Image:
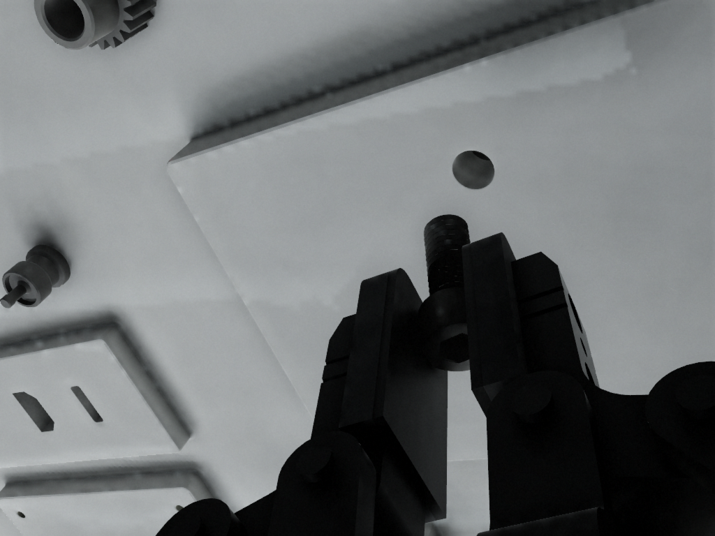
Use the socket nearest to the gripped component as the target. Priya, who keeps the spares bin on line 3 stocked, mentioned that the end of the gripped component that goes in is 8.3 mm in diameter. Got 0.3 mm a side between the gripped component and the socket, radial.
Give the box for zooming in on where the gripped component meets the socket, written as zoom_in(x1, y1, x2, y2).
zoom_in(240, 80, 580, 420)
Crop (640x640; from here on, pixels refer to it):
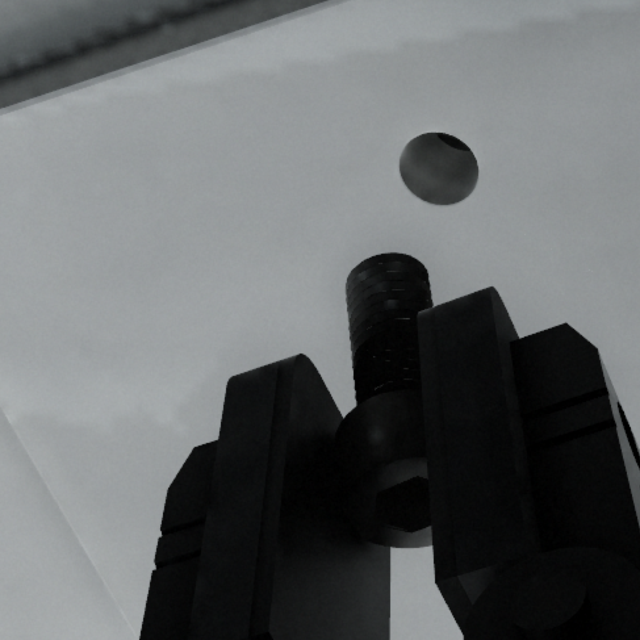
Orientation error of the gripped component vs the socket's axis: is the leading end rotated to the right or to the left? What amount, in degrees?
Left, 23°
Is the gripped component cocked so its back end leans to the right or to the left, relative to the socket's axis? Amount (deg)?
Right, 23°
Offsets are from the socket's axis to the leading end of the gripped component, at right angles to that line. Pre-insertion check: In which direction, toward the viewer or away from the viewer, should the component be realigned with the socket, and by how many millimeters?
Away from the viewer, 2 mm
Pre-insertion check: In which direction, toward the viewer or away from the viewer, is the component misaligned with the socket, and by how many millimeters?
Toward the viewer, 2 mm
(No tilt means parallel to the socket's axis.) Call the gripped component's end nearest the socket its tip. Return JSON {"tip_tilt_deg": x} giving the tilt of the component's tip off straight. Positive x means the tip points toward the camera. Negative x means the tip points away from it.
{"tip_tilt_deg": 3}
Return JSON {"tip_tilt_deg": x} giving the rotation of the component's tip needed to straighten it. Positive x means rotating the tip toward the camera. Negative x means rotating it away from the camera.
{"tip_tilt_deg": -3}
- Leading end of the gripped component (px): [386, 281]
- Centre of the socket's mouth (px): [438, 169]
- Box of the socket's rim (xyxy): [400, 133, 477, 204]
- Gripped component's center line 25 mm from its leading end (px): [410, 476]
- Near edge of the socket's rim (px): [454, 138]
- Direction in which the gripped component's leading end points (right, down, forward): [-0.01, -0.72, 0.69]
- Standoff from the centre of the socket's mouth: 27 mm
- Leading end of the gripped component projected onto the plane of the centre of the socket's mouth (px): [452, 154]
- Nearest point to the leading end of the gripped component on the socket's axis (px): [371, 296]
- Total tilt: 23°
